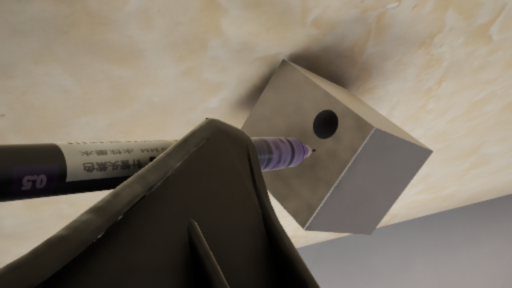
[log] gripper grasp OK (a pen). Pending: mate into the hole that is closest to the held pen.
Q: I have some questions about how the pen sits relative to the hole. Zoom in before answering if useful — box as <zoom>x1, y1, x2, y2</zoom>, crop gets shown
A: <zoom>240, 100, 370, 230</zoom>
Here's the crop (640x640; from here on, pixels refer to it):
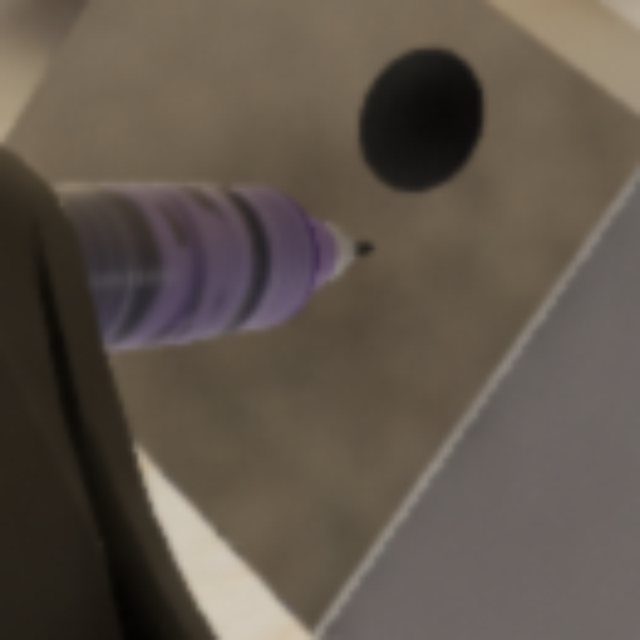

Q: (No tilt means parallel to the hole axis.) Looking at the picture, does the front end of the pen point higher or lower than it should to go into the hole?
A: higher

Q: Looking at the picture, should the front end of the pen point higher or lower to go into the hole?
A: lower

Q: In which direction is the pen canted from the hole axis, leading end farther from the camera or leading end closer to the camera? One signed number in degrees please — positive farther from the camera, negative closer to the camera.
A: 9

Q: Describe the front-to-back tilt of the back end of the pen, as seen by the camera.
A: Leaning toward the camera

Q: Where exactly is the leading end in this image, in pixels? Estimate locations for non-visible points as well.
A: [371, 248]

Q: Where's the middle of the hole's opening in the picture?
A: [420, 119]

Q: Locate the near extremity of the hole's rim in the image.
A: [479, 137]

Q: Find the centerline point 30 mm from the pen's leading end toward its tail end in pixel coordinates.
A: [127, 266]

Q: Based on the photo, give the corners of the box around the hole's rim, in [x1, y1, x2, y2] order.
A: [359, 47, 483, 192]

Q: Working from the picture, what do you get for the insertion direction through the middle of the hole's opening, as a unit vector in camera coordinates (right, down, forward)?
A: [0.66, 0.17, 0.73]

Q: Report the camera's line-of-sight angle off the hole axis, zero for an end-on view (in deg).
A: 36°

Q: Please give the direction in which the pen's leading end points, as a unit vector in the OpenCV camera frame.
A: [0.59, -0.02, 0.81]

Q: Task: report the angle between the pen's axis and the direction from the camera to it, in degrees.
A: 29°

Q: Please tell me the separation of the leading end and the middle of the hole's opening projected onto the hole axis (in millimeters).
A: 2.3 mm

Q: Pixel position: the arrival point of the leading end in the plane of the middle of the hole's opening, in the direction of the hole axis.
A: [389, 253]
